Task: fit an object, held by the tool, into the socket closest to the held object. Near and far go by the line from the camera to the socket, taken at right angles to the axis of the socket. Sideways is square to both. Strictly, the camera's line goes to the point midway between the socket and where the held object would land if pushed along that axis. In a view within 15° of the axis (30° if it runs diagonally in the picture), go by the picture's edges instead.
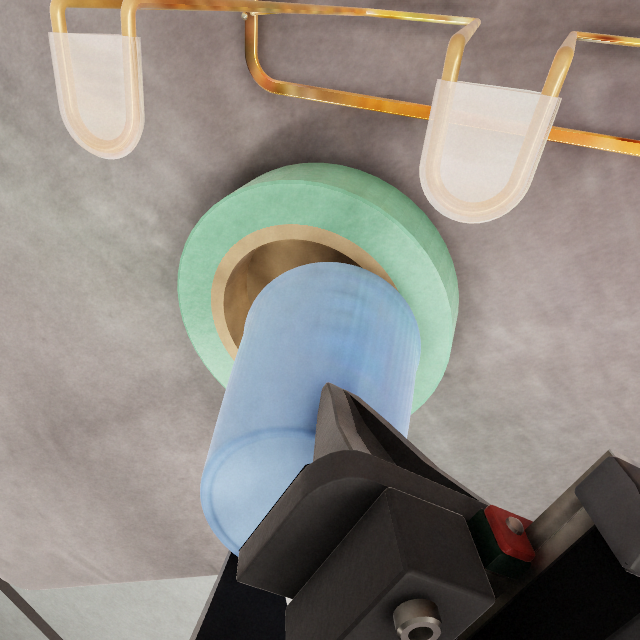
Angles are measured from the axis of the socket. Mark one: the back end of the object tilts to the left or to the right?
right
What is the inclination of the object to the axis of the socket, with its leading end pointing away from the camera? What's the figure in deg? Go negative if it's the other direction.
11
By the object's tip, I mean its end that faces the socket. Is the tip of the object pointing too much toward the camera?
No
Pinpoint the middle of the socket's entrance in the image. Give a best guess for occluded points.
[304, 324]
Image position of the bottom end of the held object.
[330, 346]
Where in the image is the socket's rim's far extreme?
[271, 381]
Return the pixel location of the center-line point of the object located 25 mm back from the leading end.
[325, 372]
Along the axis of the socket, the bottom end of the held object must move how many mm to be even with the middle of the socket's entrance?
10 mm
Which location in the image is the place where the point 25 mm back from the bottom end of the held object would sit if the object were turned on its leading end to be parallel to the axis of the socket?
[314, 376]
